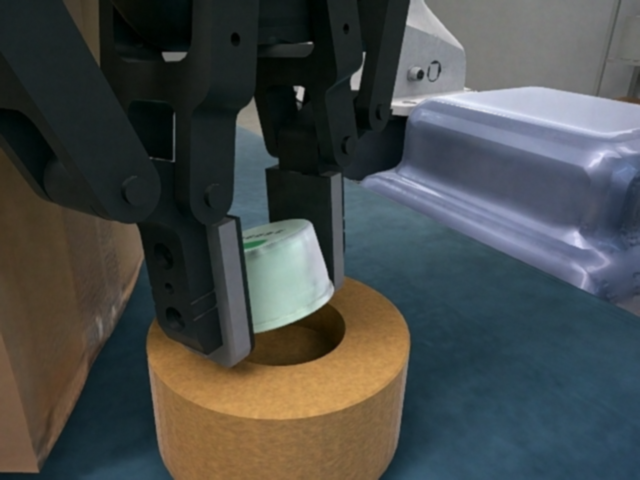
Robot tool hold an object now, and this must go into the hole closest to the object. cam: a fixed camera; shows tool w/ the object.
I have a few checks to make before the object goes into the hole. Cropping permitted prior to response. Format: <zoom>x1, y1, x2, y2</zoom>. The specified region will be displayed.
<zoom>110, 140, 410, 440</zoom>
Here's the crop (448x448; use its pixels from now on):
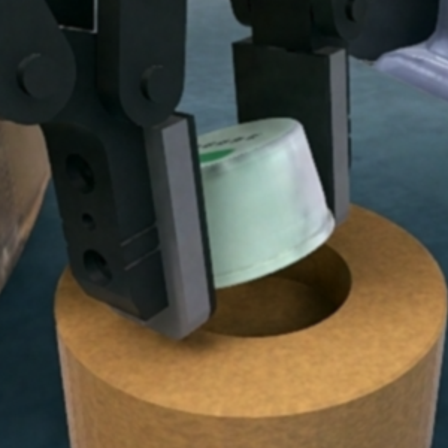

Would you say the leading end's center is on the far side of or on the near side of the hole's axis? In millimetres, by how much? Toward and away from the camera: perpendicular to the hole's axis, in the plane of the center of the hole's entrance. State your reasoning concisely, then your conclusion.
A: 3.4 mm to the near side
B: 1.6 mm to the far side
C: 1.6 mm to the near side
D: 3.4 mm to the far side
Leading end at [246, 249], hole at [254, 276]
Gap along the axis ≈ 7.0 mm
Pushed straight in, it lands at [246, 281]
Its miss has a component of 4.7 px to the near side
Scale that way ≈ 3.01 px/mm
Offset = 4.7 / 3.01 = 1.6 mm
So: C

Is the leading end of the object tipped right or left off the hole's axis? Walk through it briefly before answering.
Leading end at [246, 249]
20 mm back along its center line: [213, 146]
If it were straight, that would be at [246, 150]
The difference has a component of 32.9 px left
At about 5.73 px/mm, that's 32.9 / 5.73 = 5.7 mm
Its top leans asin(5.7 / 20) = 17° that way, so its leading end points right
So: Right

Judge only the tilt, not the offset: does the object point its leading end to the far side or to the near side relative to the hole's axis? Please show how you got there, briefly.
If it were straight, the object would be seen about 58° from end-on
It's seen about 72° from end-on
Its top leans 72 - 58 = 14° to the far side, so its leading end points to the near side
So: Near side
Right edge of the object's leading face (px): [334, 223]
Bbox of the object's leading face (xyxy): [157, 212, 334, 292]
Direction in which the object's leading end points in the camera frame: [0.27, 0.94, 0.22]
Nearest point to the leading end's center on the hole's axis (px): [254, 244]
